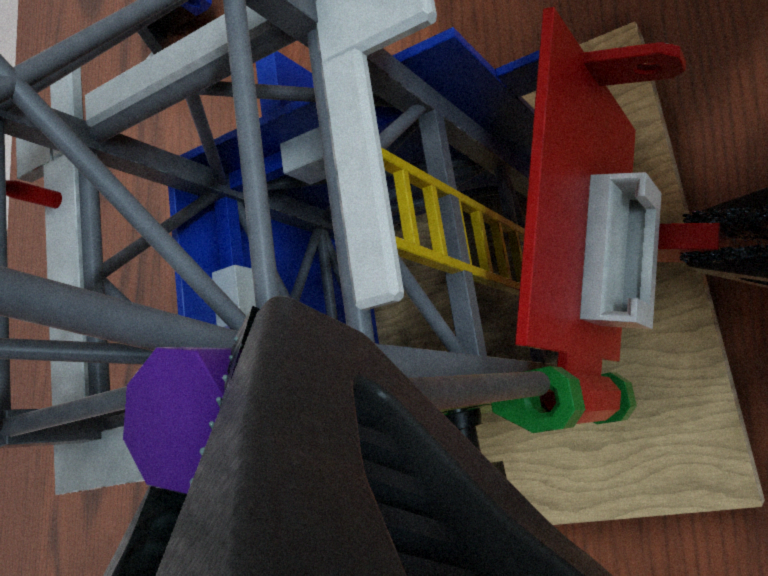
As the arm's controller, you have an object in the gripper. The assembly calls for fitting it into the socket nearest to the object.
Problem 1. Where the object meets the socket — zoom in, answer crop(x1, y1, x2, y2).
crop(480, 310, 590, 420)
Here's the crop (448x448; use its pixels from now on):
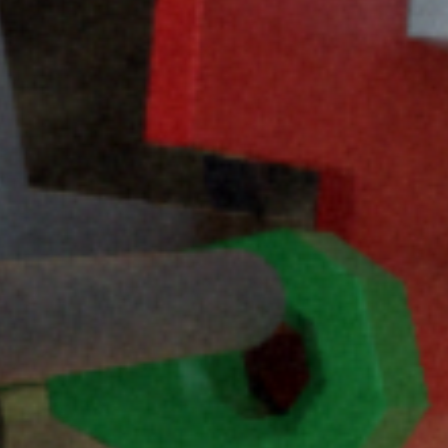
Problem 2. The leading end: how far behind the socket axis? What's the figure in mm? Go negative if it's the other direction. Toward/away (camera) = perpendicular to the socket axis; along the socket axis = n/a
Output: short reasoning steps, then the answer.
Leading end at (269, 295), socket at (249, 365)
Gap along the axis ≈ 3.0 mm
Pushed straight in, it lands at (284, 296)
Its miss has a component of 36.7 px toward the viewer
Scale that way ≈ 15.45 px/mm
Offset = 36.7 / 15.45 = 2.4 mm
Final answer: -2.4
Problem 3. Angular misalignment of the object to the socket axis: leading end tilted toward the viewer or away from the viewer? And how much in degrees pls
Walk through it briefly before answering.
If it were straight, the object would be seen about 18° from end-on
It's seen about 19° from end-on
Its back end leans 19 - 18 = 1° away from the viewer, so its leading end points toward the viewer
Final answer: 1° toward
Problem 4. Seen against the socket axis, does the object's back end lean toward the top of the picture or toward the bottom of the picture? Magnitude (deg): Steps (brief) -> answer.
Leading end at (269, 295)
30 mm back along its center line: (83, 313)
If it were straight, that would be at (87, 288)
The difference has a component of 25.6 px toward the bottom of the picture
At about 18.96 px/mm, that's 25.6 / 18.96 = 1.4 mm
Its back end leans asin(1.4 / 30) = 3° that way, so its leading end points toward the top of the picture
Final answer: 3° down
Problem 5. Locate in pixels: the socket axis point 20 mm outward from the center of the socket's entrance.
(135, 367)
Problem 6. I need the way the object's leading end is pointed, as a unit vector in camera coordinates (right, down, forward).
[0.52, 0.08, 0.85]
